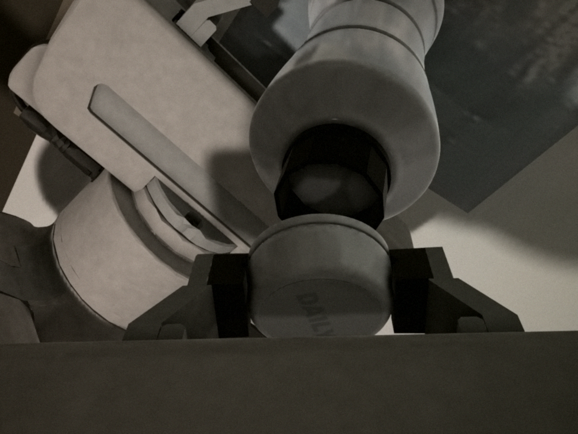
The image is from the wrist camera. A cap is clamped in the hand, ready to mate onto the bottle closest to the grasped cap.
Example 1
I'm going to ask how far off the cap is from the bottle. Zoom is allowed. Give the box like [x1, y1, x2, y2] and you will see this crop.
[210, 130, 460, 380]
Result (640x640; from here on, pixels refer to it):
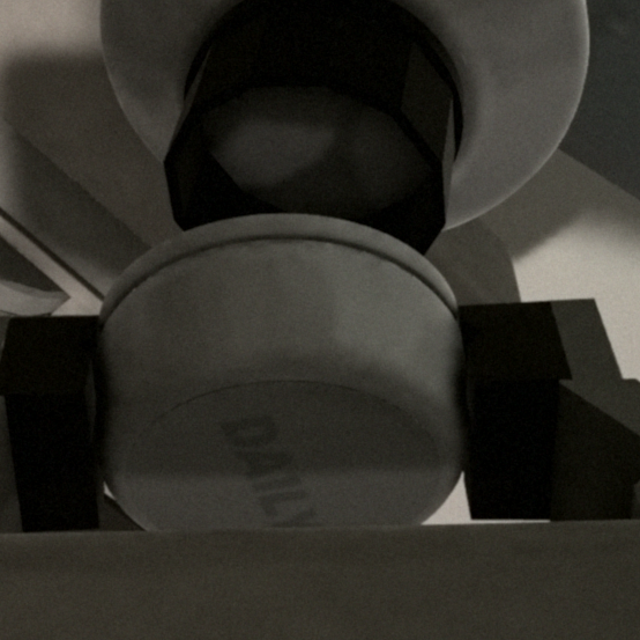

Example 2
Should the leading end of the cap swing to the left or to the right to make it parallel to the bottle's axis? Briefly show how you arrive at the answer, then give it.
Leading end at (277, 334)
10 mm back along its center line: (280, 407)
If it were straight, that would be at (263, 398)
The difference has a component of 19.0 px to the right
At about 9.41 px/mm, that's 19.0 / 9.41 = 2.0 mm
Its back end leans asin(2.0 / 10) = 12° that way, so its leading end points to the left
Final answer: right

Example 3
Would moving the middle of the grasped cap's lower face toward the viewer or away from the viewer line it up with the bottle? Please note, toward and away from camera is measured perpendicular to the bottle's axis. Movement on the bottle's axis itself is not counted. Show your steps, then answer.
Leading end at (277, 334), bottle at (303, 193)
Gap along the axis ≈ 22.2 mm
Pushed straight on, it lands at (306, 211)
Its miss has a component of 16.7 px away from the viewer
Scale that way ≈ 6.46 px/mm
Offset = 16.7 / 6.46 = 2.6 mm
Final answer: toward

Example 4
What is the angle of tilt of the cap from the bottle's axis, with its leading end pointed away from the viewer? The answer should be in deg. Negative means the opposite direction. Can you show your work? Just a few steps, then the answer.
If it were straight, the cap would be seen about 44° from end-on
It's seen about 51° from end-on
Its back end leans 51 - 44 = 7° away from the viewer, so its leading end points toward the viewer
Final answer: -7

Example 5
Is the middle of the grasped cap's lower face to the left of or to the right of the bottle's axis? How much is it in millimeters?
0.8 mm right

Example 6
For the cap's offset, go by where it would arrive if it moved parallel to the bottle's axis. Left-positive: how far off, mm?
-0.8 mm

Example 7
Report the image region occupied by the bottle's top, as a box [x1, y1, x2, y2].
[166, 76, 443, 299]

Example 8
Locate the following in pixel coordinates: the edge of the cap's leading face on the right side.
(455, 348)

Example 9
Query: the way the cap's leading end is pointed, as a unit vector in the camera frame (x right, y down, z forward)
[0.00, -0.73, 0.68]
